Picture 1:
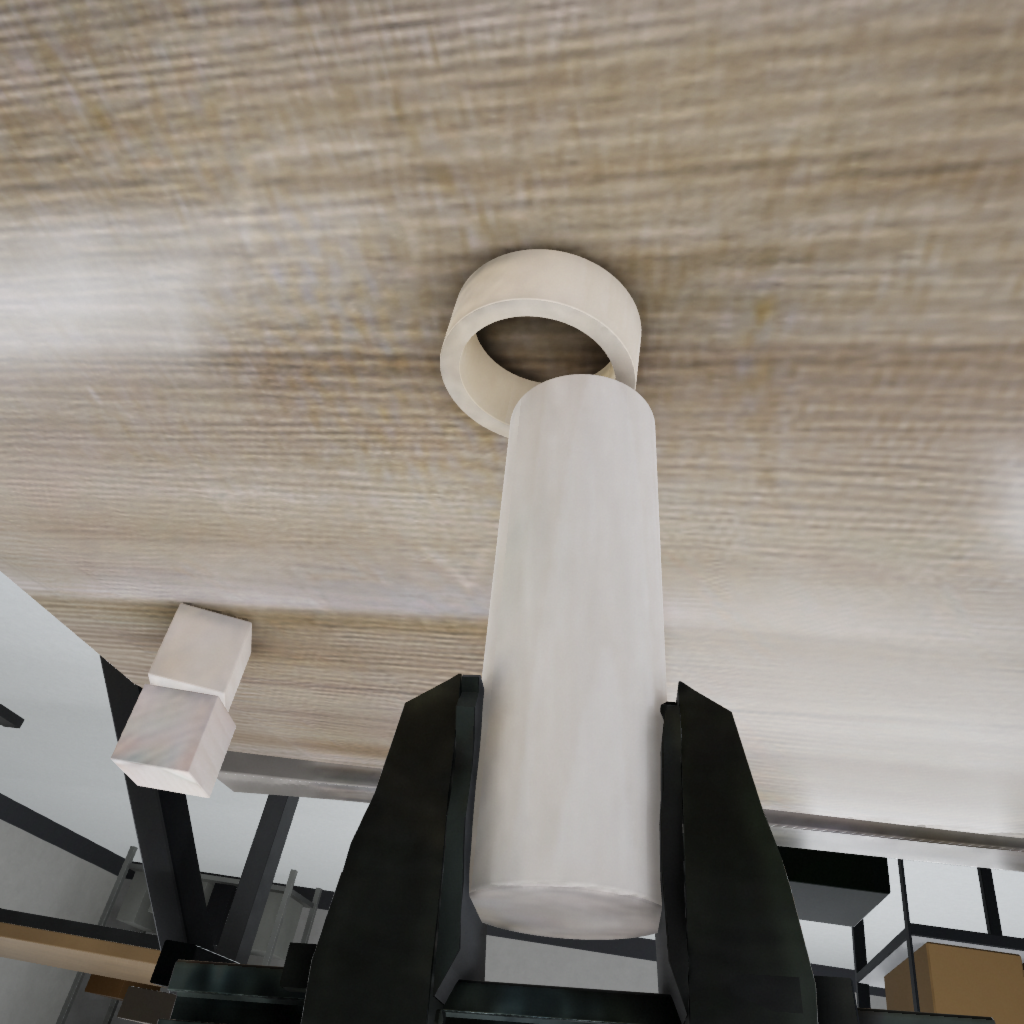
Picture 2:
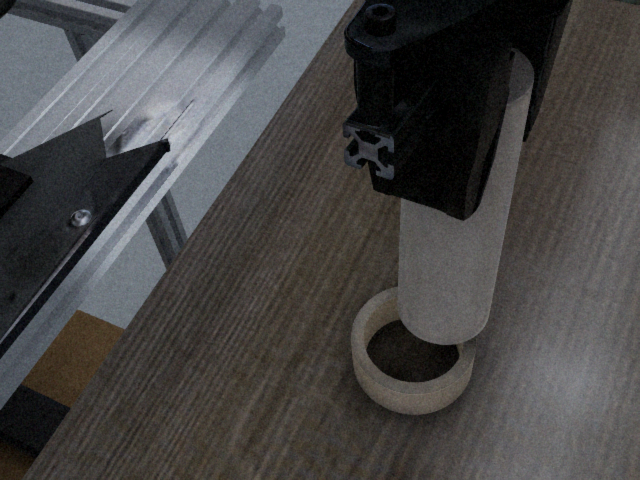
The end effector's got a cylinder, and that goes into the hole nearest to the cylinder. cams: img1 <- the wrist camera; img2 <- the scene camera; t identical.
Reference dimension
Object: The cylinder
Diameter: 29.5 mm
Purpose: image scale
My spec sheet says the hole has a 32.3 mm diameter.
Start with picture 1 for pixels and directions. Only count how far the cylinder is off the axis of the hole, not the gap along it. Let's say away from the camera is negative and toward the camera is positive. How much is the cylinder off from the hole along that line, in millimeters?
-3.7 mm
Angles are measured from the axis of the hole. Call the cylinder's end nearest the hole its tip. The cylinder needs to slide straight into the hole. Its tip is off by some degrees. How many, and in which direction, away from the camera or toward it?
2 degrees, away from the camera.
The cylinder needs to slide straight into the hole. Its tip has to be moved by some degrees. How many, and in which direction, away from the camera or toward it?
2 degrees, toward the camera.
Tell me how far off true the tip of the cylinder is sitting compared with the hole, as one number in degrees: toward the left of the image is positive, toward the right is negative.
5°
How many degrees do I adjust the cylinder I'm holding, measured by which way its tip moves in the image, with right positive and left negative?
5°
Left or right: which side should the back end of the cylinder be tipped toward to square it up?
Left
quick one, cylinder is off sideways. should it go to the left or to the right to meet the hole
to the left
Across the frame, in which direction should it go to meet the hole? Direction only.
left
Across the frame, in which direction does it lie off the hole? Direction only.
right
